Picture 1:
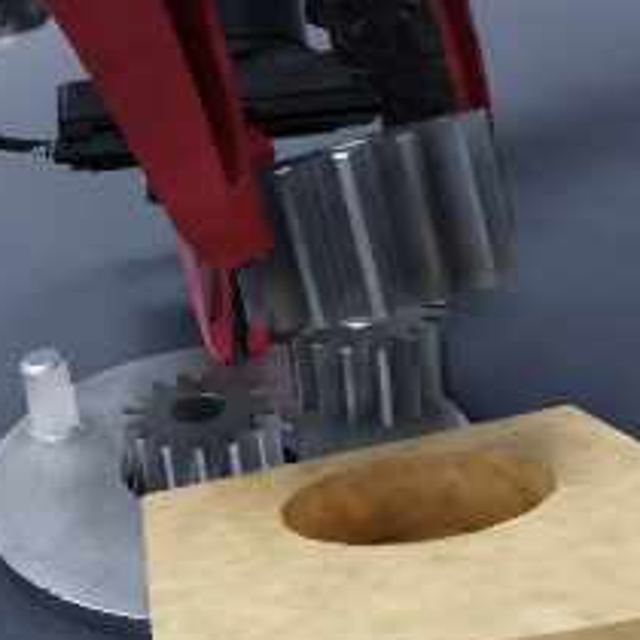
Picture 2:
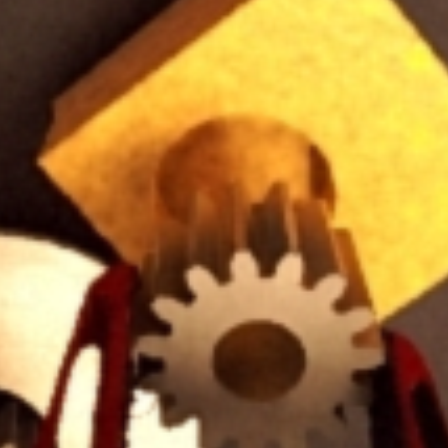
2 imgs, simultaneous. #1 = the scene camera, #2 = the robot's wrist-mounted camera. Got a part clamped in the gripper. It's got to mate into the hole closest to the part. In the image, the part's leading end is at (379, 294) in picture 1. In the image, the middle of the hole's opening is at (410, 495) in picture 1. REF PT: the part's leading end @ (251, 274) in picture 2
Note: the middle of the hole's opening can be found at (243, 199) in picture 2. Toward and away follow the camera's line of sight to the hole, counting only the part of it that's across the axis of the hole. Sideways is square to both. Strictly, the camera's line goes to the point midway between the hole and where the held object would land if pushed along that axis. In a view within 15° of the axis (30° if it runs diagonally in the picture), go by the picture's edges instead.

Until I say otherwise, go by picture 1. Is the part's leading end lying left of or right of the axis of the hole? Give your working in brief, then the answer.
Leading end at (379, 294), hole at (410, 495)
Gap along the axis ≈ 35.8 mm
Pushed straight in, it lands at (425, 495)
Its miss has a component of 14.6 px right
Scale that way ≈ 6.4 px/mm
Offset = 14.6 / 6.4 = 2.3 mm
So: right
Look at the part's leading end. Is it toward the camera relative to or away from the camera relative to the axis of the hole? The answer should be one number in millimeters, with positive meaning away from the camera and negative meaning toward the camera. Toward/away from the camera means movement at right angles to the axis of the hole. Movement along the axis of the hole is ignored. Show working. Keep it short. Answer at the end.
Picture 1: leading end at (379, 294), hole at (410, 495)
Picture 2: leading end at (251, 274), hole at (243, 199)
Let g be the gap along the axis, d the offset away from picture 1's camera, and s the offset to the right in picture 1
s ≈ 2.3 mm
In picture 1 it looks 33.3 mm out along the axis: 0.94 g + 0.34 d = 33.3
In picture 2 it looks 0.2 mm across the axis (right is positive): -0.92 d - 0.4 s = 0.2
Solving: g = 35.9 mm, d = -1.2 mm
So: -1.2
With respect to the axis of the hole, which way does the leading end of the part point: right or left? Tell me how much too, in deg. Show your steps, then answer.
Leading end at (379, 294)
20 mm back along its center line: (351, 178)
If it were straight, that would be at (352, 177)
The difference has a component of 1.6 px left
At about 6.69 px/mm, that's 1.6 / 6.69 = 0.2 mm
Its back end leans asin(0.2 / 20) = 1° that way, so its leading end points right
So: 1 degree right
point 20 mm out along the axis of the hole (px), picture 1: (385, 385)
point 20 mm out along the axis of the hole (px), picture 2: (247, 244)
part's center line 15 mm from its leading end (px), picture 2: (255, 323)
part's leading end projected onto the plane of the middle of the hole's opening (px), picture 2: (243, 189)
